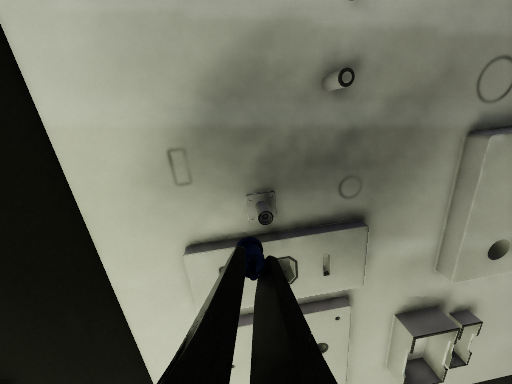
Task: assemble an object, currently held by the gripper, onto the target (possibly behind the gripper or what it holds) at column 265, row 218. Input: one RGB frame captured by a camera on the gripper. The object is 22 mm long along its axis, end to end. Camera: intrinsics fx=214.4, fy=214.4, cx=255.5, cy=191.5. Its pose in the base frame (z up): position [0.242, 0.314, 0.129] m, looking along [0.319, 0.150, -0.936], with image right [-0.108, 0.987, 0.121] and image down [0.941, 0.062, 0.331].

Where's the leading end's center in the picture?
(248, 248)
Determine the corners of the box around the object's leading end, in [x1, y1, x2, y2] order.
[235, 236, 262, 260]
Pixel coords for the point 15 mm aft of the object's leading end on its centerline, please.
(252, 267)
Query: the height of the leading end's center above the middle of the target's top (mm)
6.8
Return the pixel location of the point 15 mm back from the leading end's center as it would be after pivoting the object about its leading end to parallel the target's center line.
(251, 267)
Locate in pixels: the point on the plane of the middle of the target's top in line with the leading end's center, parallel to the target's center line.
(247, 241)
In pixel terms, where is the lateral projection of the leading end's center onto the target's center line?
(268, 224)
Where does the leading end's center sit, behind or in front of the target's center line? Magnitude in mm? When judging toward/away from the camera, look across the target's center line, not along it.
11.0 mm behind
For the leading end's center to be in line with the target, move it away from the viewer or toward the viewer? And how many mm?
11.0 mm toward
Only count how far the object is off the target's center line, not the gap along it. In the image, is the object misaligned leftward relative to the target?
Yes
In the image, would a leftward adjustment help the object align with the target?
No
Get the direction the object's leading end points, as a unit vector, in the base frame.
[0.00, -0.01, -1.00]
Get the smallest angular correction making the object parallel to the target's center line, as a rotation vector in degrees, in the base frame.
[1, 0, 0]
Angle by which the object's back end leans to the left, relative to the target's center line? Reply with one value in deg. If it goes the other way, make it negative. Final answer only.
-1
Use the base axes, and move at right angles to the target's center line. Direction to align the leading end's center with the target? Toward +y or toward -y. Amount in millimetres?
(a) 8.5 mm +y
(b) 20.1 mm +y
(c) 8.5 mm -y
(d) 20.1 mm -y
a
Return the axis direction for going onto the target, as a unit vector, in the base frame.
[0.00, 0.00, -1.00]
